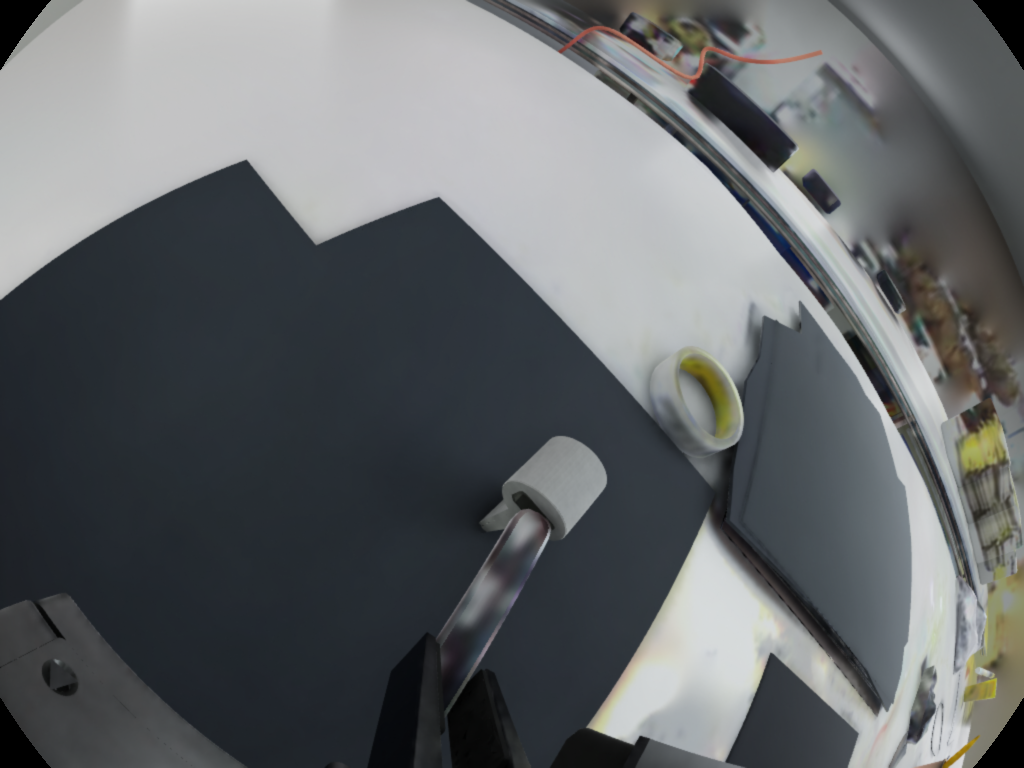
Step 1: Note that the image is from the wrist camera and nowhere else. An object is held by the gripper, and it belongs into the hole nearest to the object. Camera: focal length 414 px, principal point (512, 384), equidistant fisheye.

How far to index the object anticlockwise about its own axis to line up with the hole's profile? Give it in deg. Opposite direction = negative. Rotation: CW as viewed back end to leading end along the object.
-9
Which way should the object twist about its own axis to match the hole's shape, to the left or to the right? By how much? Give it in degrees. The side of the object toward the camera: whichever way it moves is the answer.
right, 9 degrees
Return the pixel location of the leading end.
(537, 515)
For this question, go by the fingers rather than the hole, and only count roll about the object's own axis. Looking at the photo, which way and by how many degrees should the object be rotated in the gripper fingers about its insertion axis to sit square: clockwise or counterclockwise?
clockwise, 8°
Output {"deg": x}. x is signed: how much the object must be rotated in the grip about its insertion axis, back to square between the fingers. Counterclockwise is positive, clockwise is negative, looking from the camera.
{"deg": -8}
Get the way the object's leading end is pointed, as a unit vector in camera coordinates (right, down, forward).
[0.46, -0.60, 0.65]
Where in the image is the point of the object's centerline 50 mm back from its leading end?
(482, 610)
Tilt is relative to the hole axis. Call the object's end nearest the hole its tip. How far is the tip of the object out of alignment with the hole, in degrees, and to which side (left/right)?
13 degrees, left
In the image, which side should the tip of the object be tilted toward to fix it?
Right
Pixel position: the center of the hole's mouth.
(532, 512)
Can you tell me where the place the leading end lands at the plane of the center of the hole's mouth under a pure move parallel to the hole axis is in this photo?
(538, 514)
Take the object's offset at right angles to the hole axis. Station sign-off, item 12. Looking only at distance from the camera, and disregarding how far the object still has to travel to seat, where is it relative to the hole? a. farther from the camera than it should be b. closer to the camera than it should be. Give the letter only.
b
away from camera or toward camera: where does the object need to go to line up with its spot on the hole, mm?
away from camera, 3 mm
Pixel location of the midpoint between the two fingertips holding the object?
(442, 675)
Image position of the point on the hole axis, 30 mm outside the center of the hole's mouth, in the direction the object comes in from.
(488, 557)
